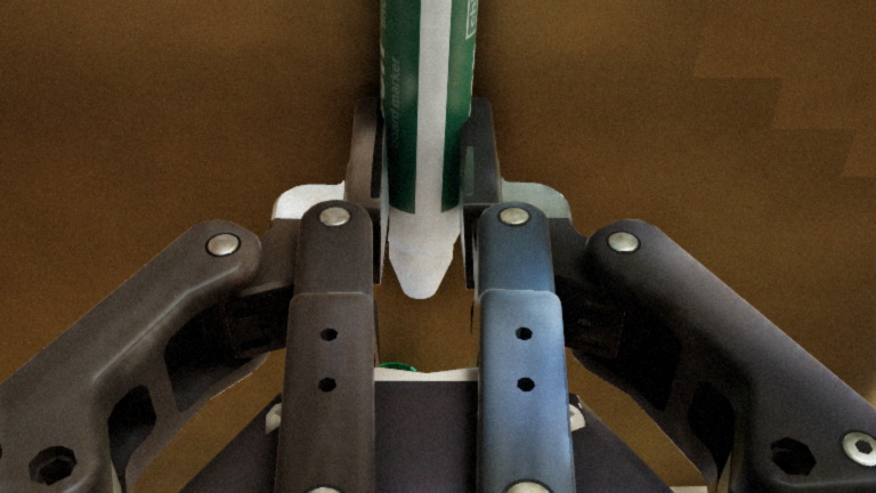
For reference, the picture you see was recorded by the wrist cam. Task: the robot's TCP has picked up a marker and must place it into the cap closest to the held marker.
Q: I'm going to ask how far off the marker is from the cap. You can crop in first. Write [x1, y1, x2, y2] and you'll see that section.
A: [180, 93, 580, 493]
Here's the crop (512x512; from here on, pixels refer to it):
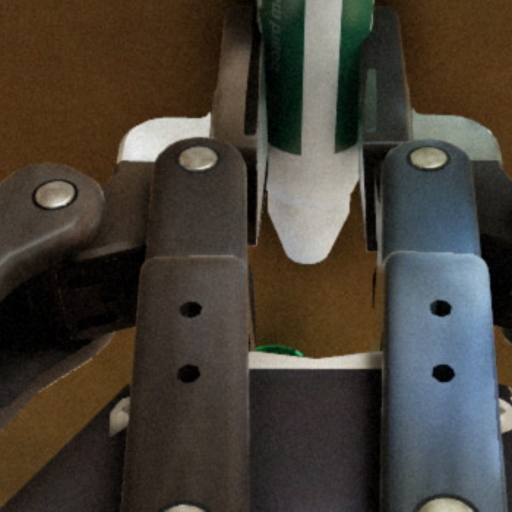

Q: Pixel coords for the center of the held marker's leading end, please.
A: [307, 248]

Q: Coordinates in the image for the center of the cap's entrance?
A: [272, 373]

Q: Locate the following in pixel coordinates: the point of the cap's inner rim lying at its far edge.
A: [273, 346]

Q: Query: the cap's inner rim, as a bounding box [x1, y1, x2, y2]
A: [235, 346, 309, 402]

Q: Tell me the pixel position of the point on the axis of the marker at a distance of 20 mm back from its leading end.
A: [310, 162]

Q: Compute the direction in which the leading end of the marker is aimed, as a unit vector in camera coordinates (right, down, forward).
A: [-0.04, 0.77, 0.64]

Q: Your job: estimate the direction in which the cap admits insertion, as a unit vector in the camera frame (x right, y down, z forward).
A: [-0.03, 0.78, 0.63]

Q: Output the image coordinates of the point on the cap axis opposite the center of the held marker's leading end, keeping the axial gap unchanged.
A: [272, 256]

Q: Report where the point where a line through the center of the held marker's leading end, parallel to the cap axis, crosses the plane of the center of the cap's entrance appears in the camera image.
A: [304, 365]

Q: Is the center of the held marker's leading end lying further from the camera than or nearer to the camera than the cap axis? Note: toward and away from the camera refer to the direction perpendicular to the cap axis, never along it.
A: further

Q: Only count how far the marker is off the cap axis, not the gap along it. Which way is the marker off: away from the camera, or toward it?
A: away

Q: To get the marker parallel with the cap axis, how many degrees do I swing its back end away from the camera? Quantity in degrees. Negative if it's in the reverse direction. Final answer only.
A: 1.2

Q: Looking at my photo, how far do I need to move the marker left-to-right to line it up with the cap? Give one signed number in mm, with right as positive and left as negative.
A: -6 mm

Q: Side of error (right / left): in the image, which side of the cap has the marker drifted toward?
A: Right
